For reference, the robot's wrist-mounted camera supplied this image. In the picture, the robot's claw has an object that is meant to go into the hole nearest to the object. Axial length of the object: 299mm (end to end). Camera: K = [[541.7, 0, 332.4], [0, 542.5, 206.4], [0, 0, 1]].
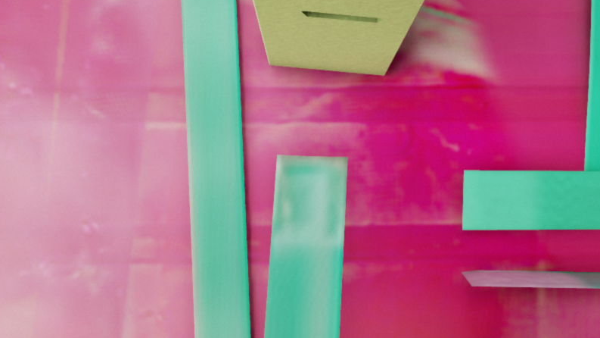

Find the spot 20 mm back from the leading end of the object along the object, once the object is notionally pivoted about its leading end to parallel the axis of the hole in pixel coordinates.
[305, 245]
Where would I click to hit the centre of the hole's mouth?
[342, 17]
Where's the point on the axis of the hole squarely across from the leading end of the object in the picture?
[331, 153]
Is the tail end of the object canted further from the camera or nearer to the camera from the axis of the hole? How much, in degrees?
9 degrees nearer
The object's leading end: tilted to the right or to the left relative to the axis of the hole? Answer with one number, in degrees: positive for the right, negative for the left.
-1
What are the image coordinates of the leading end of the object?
[312, 154]
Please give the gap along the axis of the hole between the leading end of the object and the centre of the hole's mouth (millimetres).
28.6
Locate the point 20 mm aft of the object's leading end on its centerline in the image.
[306, 245]
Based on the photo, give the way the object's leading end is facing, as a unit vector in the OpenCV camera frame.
[0.06, -0.98, 0.18]
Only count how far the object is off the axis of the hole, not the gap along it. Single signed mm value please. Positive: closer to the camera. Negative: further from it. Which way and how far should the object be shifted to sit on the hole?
6.0
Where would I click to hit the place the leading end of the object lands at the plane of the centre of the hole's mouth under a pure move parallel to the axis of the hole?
[323, 25]
